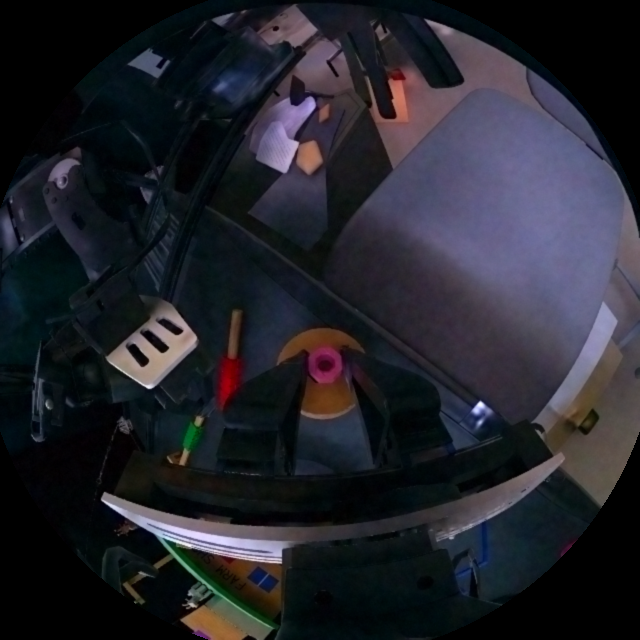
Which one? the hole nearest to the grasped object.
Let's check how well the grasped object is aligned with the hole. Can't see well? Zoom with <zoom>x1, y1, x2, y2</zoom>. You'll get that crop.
<zoom>290, 320, 390, 420</zoom>
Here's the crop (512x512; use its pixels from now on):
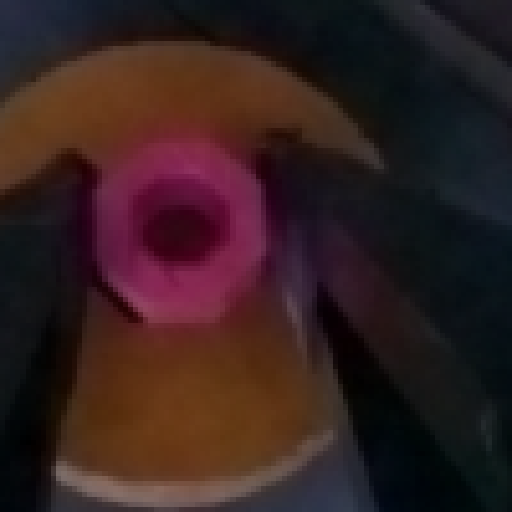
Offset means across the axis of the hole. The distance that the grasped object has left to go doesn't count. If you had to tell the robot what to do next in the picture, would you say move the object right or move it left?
I'd say move it left.
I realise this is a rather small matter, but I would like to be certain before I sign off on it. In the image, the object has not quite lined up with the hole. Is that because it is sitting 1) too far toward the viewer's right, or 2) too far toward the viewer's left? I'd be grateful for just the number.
1
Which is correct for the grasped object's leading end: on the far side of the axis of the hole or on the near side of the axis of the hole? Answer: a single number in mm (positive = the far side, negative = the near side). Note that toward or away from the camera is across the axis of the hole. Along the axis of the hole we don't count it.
-1.0
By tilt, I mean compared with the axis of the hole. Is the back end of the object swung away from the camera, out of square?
No
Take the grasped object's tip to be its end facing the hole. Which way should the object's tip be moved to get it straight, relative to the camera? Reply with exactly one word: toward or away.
toward
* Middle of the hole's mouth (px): (166, 247)
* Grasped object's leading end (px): (180, 246)
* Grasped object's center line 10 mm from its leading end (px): (180, 226)
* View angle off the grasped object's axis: 14°
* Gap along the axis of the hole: 3.2 mm
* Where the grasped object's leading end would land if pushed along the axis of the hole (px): (180, 254)
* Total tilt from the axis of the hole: 7°
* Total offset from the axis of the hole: 2.1 mm
